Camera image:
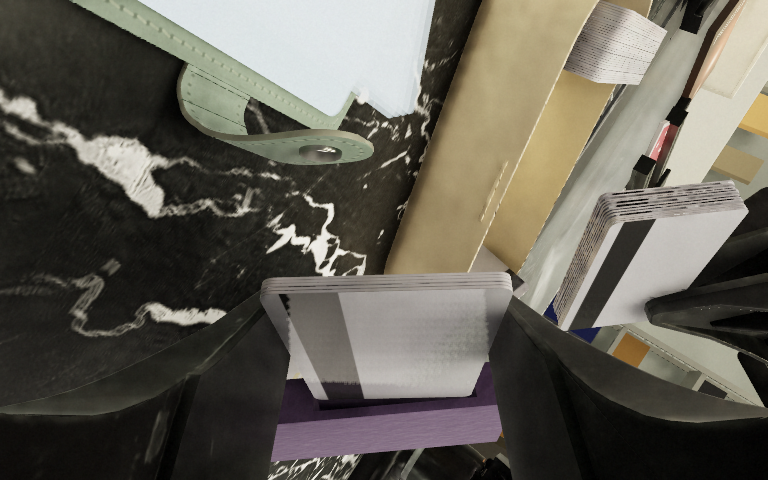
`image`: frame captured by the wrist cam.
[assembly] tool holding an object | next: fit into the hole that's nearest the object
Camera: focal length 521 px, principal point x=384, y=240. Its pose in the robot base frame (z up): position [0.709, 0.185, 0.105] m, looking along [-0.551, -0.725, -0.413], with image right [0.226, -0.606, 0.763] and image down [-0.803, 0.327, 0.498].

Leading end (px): x=392, y=392
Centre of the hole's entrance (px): x=394, y=393
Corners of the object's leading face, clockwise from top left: x=317, y=388, x=467, y=385, x=468, y=396, x=317, y=400
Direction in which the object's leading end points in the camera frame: [0.03, 0.52, 0.85]
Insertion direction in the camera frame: [0.03, 0.61, 0.79]
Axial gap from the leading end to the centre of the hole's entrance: 1.5 mm
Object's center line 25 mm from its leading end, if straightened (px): x=391, y=362
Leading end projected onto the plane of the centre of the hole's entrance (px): x=392, y=394
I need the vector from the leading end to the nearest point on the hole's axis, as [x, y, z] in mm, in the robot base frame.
[0.2, -0.4, 0.4]
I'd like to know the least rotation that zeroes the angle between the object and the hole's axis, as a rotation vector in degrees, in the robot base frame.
[-2, 4, -5]
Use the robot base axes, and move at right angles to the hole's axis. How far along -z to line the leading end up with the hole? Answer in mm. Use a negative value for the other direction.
-0.4
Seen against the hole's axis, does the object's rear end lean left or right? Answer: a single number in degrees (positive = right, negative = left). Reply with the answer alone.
0
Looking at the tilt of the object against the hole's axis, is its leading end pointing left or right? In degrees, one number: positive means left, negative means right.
0
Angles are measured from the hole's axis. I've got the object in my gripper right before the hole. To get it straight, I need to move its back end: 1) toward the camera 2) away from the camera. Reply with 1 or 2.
2
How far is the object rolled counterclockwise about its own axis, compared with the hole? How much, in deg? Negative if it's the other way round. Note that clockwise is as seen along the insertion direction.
-4
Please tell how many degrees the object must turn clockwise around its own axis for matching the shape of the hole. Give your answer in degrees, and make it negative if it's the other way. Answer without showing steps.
-4
